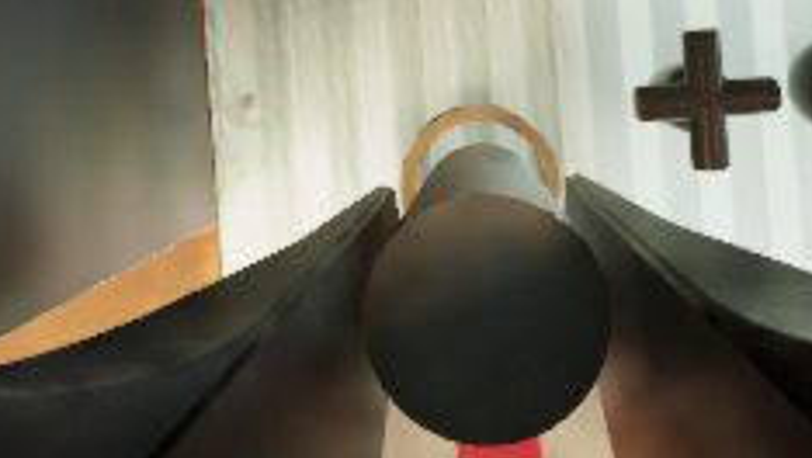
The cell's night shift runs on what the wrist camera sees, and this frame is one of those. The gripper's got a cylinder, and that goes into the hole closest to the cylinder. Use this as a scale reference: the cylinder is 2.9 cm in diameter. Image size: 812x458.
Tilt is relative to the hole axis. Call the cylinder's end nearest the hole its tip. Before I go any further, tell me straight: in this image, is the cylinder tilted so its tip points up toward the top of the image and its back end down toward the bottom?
No
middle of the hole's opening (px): (480, 187)
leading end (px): (482, 204)
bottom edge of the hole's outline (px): (480, 252)
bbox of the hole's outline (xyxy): [415, 121, 544, 251]
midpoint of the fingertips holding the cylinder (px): (473, 199)
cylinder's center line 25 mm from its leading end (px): (482, 222)
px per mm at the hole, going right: 4.0
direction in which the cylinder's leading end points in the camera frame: [0.03, 0.07, 1.00]
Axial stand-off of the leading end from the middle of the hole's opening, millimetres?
Can't tell exactly when looking along the axis: roughly 1 to 21 mm. A look from the side would settle it.
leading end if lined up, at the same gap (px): (481, 193)
